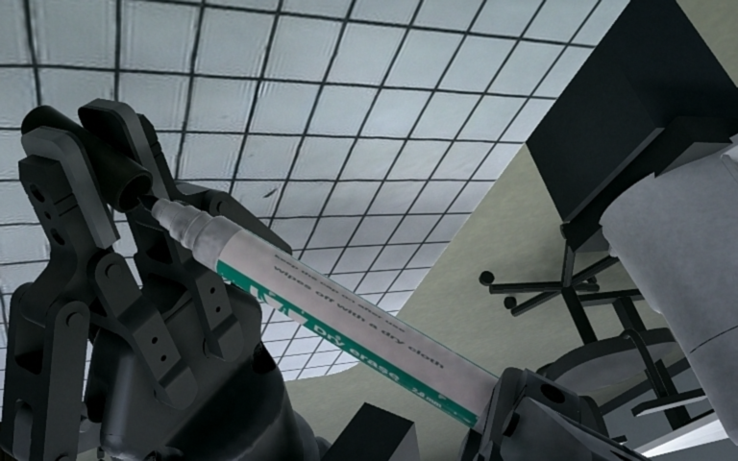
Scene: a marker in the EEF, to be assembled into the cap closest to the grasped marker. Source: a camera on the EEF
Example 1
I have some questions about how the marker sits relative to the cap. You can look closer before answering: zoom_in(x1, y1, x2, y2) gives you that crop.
zoom_in(70, 160, 210, 300)
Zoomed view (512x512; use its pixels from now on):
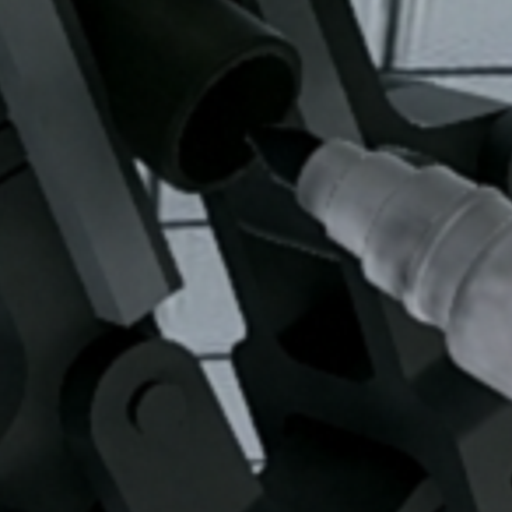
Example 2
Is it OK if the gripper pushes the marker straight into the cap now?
No. Tilt the marker's tail end 4.3 deg toward the bottom of the picture, pivoting on its leading end. Then guide it straight in.
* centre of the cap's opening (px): (237, 118)
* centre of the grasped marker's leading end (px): (251, 130)
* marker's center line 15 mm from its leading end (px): (387, 211)
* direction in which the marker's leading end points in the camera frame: [-0.85, -0.48, 0.22]
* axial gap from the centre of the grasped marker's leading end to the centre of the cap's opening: 0.8 mm
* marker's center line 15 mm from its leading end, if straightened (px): (380, 223)
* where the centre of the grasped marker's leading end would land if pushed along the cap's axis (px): (244, 125)
